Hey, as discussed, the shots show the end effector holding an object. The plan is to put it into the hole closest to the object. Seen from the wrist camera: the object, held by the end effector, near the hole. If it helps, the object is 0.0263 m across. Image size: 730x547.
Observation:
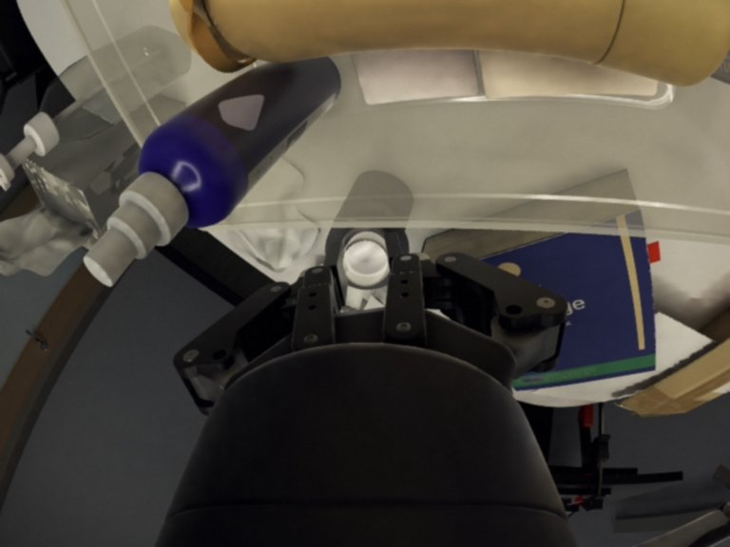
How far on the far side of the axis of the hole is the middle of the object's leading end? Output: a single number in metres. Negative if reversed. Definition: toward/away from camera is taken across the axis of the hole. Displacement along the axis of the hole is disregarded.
-0.0003

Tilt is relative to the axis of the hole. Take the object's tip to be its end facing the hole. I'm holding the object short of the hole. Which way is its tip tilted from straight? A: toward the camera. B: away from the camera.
B

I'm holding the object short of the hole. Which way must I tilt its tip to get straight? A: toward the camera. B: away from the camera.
A

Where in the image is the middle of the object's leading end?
(367, 253)

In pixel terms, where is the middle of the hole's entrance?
(367, 251)

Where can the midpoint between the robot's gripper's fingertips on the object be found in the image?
(366, 255)

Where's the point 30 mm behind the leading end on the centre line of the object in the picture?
(365, 260)

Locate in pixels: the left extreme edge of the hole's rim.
(342, 252)

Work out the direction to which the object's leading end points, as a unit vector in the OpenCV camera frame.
[0.03, -0.18, 0.98]

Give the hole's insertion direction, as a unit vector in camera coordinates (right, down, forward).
[0.00, -0.36, 0.93]

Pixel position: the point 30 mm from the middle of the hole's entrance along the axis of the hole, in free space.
(367, 267)

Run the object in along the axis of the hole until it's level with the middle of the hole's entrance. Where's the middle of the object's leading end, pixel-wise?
(367, 251)
